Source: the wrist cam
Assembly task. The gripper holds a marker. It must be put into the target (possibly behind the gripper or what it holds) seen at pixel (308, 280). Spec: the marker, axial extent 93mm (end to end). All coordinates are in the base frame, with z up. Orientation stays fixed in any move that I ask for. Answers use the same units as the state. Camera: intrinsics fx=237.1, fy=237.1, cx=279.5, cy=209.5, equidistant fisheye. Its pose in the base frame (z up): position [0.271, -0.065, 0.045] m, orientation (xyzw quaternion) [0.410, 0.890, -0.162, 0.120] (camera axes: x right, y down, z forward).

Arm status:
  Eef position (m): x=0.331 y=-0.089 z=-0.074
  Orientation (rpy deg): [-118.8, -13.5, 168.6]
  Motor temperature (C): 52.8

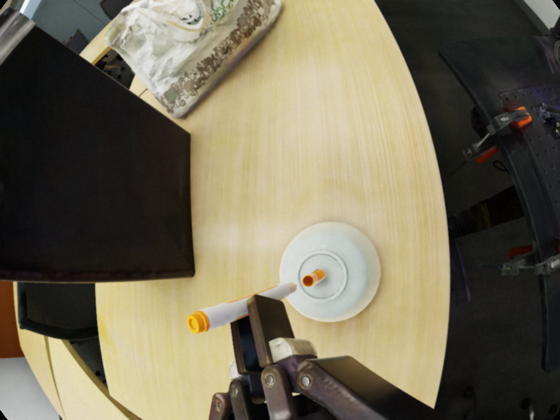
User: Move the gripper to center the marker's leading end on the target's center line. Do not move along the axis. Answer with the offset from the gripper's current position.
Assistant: x=-0.002 y=0.001 z=0.000
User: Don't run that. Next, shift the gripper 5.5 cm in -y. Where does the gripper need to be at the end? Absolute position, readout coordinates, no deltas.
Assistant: x=0.331 y=-0.144 z=-0.074
